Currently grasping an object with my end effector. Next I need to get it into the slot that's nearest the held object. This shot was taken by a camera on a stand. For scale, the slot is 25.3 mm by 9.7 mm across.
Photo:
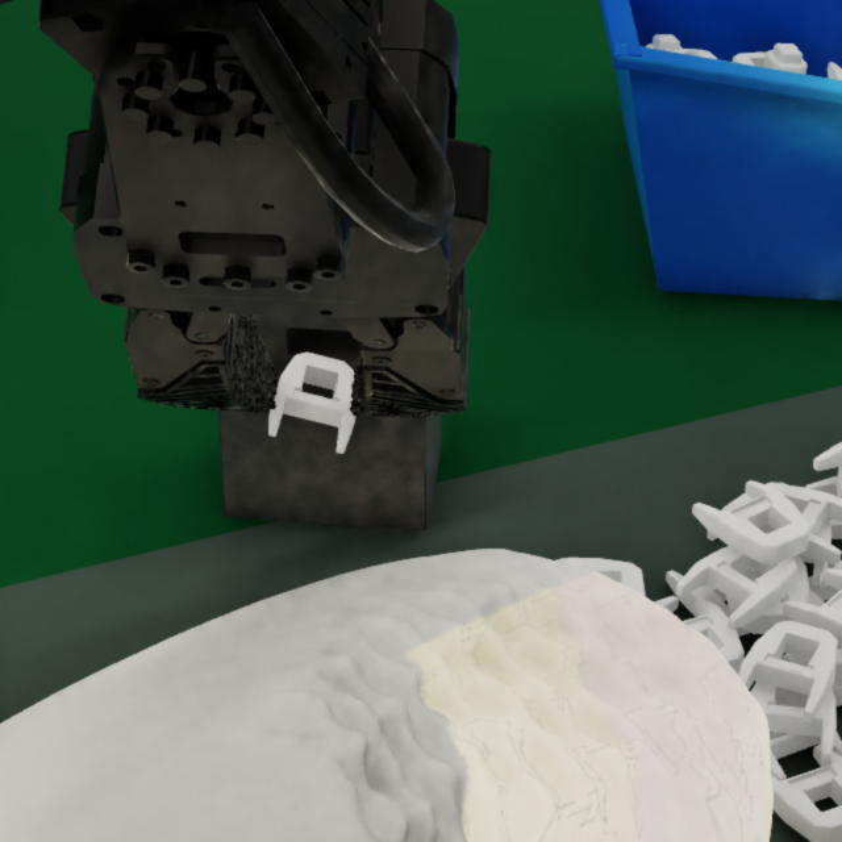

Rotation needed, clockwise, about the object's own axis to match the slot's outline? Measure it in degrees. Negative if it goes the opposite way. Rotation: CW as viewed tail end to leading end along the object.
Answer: -15
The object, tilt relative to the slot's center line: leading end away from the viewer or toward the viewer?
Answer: Toward
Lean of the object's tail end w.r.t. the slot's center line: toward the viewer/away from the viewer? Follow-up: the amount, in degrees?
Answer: Away, 7°
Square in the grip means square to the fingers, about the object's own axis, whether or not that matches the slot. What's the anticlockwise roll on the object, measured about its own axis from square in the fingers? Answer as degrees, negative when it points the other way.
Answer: -14
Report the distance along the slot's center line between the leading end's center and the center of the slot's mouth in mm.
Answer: 4.5 mm
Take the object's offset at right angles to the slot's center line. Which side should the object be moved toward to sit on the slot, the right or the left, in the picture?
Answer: right
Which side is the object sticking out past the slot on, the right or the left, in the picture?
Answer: left
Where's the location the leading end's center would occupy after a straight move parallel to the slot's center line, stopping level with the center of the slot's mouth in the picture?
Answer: (325, 355)
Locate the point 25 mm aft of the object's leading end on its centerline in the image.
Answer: (310, 424)
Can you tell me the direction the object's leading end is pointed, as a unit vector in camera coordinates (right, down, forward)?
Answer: [0.11, -0.67, 0.73]
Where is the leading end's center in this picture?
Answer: (323, 364)
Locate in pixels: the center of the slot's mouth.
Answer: (331, 344)
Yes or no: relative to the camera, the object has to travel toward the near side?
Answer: Yes
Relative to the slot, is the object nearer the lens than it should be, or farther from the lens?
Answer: Farther
